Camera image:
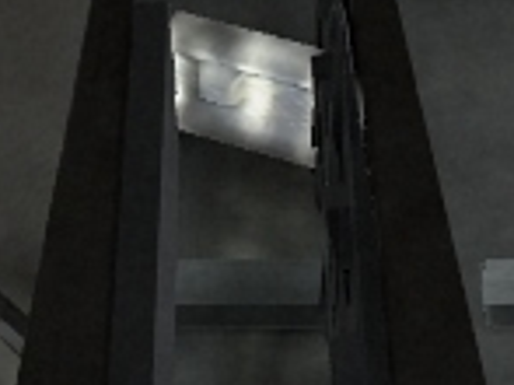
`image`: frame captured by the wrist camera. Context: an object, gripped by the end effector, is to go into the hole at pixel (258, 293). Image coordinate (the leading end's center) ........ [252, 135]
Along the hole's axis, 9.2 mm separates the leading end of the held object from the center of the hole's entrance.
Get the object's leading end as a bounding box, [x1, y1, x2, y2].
[166, 96, 338, 175]
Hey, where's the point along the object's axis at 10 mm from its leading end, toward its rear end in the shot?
[249, 66]
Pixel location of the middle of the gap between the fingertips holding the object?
[245, 73]
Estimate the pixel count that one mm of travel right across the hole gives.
10.6
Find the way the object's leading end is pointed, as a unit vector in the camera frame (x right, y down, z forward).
[0.01, 0.72, 0.69]
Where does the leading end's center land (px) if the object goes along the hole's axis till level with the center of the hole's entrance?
[251, 192]
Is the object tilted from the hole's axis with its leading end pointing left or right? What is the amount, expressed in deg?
2 degrees right
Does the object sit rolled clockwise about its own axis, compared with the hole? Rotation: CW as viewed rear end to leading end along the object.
yes
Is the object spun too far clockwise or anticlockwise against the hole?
clockwise
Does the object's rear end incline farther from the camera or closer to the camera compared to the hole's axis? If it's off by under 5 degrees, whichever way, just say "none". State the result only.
none
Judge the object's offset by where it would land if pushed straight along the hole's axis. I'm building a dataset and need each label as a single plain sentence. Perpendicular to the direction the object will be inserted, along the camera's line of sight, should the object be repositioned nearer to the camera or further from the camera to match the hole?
It should be repositioned nearer to the camera.
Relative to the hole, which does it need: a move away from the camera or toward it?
toward
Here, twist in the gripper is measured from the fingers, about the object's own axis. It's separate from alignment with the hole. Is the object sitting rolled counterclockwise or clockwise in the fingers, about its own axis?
clockwise
